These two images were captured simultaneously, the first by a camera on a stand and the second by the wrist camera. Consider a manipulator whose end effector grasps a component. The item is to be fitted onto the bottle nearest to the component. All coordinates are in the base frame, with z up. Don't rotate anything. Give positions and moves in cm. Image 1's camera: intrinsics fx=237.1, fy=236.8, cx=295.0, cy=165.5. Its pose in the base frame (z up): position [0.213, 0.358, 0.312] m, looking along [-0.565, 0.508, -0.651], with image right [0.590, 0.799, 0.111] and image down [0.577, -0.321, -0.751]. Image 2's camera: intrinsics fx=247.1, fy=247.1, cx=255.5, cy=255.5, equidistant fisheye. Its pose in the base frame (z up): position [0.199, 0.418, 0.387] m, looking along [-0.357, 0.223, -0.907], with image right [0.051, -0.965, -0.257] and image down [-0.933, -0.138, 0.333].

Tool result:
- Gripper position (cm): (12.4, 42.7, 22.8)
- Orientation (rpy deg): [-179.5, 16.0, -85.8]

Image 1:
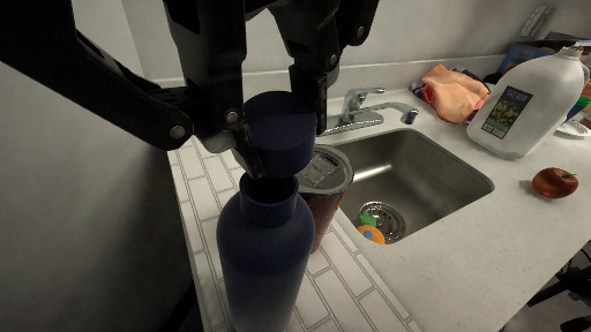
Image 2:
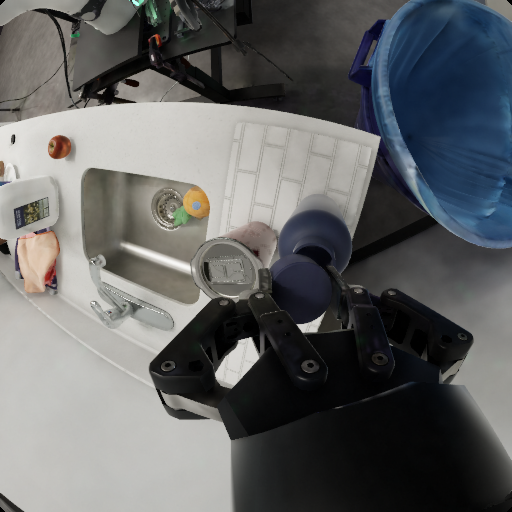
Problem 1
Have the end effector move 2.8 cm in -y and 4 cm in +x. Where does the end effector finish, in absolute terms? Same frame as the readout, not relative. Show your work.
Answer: Now at (12.4, 42.7, 22.8)
Move by (4.0, -2.8, 0.0)
x: 12.4 + 4.0 = 16.4
y: 42.7 - 2.8 = 39.9
z: 22.8 + 0.0 = 22.8
Answer: (16.4, 39.9, 22.8)
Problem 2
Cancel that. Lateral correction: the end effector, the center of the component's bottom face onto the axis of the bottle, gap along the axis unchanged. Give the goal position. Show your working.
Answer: Now at (12.4, 42.7, 22.8)
Move by (0.8, -1.2, 0.0)
x: 12.4 + 0.8 = 13.2
y: 42.7 - 1.2 = 41.5
z: 22.8 + 0.0 = 22.8
Answer: (13.2, 41.5, 22.8)
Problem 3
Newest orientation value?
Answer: [-179.5, 16.0, -85.8]
